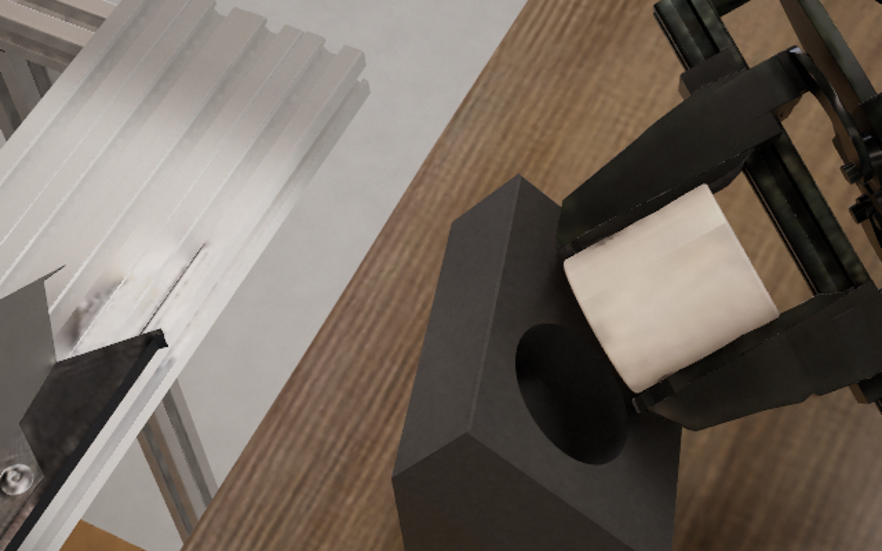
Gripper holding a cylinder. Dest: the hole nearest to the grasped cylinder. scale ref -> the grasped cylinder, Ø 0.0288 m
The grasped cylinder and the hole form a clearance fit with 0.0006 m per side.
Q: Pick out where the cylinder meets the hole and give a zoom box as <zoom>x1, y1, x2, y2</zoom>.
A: <zoom>350, 111, 790, 551</zoom>
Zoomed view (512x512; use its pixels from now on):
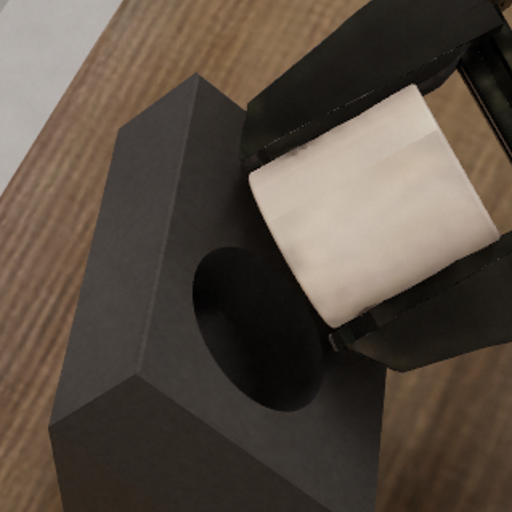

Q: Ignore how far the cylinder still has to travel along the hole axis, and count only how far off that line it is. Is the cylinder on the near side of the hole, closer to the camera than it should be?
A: No

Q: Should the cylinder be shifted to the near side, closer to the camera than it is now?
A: Yes

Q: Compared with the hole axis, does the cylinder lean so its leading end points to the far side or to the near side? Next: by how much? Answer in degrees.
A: 28.4° to the near side

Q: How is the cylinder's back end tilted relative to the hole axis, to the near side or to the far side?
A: Far side

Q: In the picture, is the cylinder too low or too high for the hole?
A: It's too high in the picture.

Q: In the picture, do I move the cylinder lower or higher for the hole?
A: Move it lower in the picture.
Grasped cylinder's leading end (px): (290, 251)
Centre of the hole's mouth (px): (259, 327)
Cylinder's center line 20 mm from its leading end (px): (398, 192)
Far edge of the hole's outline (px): (302, 300)
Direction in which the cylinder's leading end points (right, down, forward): [-0.86, 0.48, 0.16]
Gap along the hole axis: 11.4 mm
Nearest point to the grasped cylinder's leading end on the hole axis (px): (308, 298)
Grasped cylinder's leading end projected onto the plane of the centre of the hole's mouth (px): (242, 281)
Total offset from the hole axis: 8.4 mm
